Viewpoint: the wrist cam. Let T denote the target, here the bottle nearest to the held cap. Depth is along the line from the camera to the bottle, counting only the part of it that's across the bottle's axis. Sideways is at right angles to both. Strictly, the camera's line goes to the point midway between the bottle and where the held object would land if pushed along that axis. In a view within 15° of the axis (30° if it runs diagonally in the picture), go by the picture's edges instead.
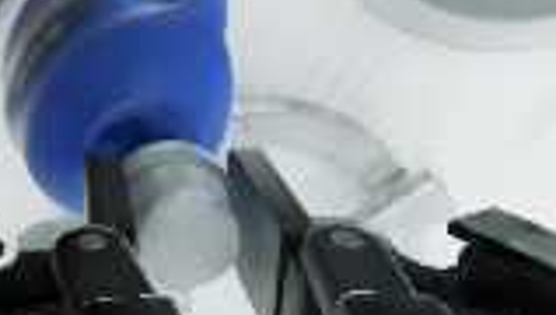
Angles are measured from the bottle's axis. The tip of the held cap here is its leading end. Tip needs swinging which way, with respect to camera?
Toward the camera.

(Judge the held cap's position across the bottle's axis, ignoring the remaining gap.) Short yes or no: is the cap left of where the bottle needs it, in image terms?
No

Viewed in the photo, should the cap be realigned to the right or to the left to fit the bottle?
Left

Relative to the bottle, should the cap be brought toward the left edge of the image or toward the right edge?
It should be brought toward the left edge.

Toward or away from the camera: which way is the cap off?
Away from the camera

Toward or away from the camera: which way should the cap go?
Toward the camera

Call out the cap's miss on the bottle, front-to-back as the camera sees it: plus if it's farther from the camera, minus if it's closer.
+5.6 mm
